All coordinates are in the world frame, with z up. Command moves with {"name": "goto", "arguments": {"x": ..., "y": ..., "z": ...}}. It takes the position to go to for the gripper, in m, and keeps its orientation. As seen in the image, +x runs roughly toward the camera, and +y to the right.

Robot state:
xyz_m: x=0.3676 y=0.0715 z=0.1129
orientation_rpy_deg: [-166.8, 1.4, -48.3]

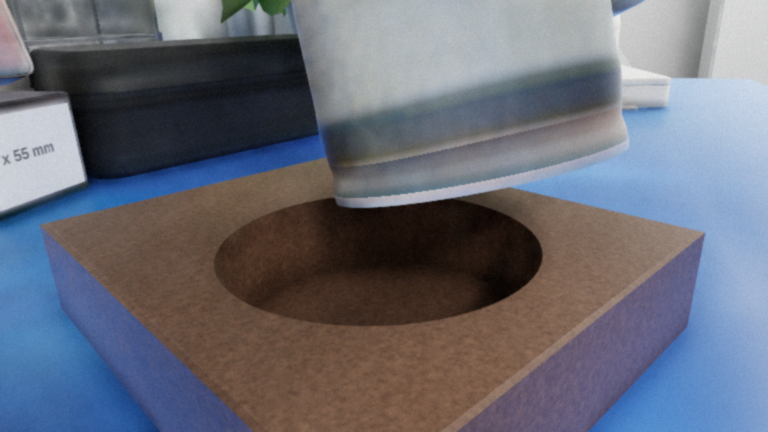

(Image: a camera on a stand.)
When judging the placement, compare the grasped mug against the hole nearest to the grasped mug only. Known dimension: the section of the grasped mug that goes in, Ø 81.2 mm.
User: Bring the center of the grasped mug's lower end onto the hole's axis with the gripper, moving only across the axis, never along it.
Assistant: {"name": "goto", "arguments": {"x": 0.3861, "y": 0.0443, "z": 0.1129}}

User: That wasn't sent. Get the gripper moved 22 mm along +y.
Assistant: {"name": "goto", "arguments": {"x": 0.3676, "y": 0.0935, "z": 0.1129}}
